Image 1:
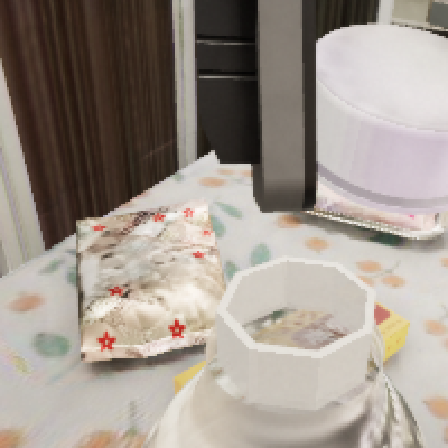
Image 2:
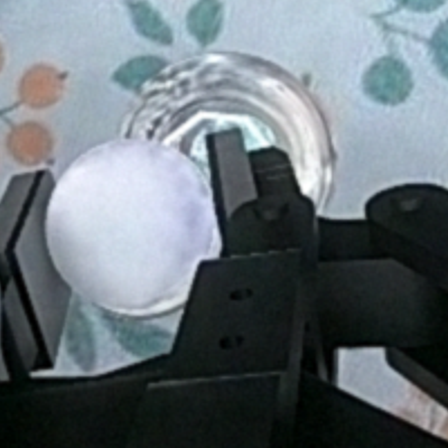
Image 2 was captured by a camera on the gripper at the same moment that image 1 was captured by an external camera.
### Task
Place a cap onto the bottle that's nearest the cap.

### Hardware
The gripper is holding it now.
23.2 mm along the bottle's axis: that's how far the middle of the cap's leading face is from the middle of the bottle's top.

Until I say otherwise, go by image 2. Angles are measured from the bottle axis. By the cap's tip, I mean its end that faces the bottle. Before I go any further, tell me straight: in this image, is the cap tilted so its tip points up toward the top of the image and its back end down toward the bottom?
No
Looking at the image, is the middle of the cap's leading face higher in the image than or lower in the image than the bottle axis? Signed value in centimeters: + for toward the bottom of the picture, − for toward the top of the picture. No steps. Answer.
1.1
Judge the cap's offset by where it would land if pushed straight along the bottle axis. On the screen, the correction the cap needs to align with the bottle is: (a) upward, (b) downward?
(a) upward
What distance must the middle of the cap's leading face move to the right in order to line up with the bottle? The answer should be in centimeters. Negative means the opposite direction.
1.3
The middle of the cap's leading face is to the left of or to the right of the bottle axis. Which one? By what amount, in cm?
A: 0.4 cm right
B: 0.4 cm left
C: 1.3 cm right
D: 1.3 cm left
D
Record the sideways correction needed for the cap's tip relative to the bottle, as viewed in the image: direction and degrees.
Left, 3°
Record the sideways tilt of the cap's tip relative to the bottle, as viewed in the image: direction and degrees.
Right, 3°
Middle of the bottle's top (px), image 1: (300, 300)
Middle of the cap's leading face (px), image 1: (391, 146)
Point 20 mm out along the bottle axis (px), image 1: (307, 188)
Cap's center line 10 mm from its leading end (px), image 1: (405, 92)
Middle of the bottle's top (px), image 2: (216, 171)
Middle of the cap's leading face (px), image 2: (143, 235)
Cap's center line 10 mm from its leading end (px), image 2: (133, 226)
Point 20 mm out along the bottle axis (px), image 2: (213, 175)
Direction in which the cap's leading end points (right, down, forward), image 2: [0.17, 0.26, 0.95]
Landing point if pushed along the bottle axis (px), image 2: (156, 223)
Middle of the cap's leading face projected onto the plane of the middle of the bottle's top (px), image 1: (373, 266)
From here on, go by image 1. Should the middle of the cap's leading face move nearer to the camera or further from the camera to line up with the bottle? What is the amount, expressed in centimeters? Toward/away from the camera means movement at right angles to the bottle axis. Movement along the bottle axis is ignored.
Nearer, 1.2 cm
